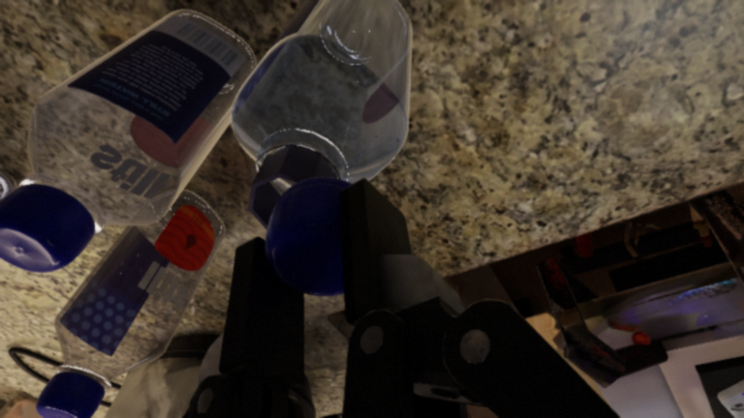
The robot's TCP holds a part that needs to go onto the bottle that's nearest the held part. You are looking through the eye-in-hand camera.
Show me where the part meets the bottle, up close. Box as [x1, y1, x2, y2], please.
[200, 70, 480, 350]
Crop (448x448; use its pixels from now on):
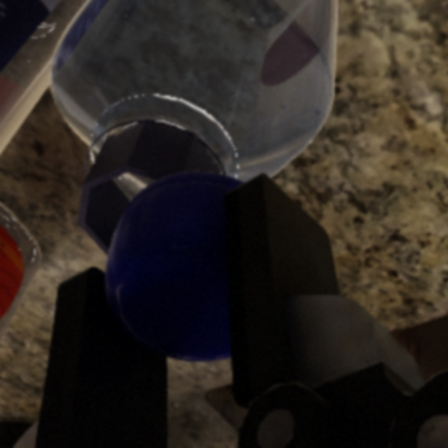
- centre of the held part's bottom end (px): (205, 236)
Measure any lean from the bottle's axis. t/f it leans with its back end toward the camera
true
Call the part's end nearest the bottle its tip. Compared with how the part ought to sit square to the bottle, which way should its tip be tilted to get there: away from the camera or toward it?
Toward it
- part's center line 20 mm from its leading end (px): (190, 310)
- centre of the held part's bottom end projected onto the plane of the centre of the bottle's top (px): (209, 220)
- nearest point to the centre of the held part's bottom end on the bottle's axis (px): (136, 236)
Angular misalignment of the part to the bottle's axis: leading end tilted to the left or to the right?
left
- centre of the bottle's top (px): (142, 220)
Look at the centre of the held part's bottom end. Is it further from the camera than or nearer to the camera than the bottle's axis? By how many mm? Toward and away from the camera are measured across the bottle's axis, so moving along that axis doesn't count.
nearer, 5.3 mm
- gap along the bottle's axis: 4.6 mm
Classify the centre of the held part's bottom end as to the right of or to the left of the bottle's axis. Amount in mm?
right, 12.5 mm
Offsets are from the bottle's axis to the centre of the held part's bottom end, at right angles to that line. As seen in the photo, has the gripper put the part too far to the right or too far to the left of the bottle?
It has put it too far to the right.
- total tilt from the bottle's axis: 4°
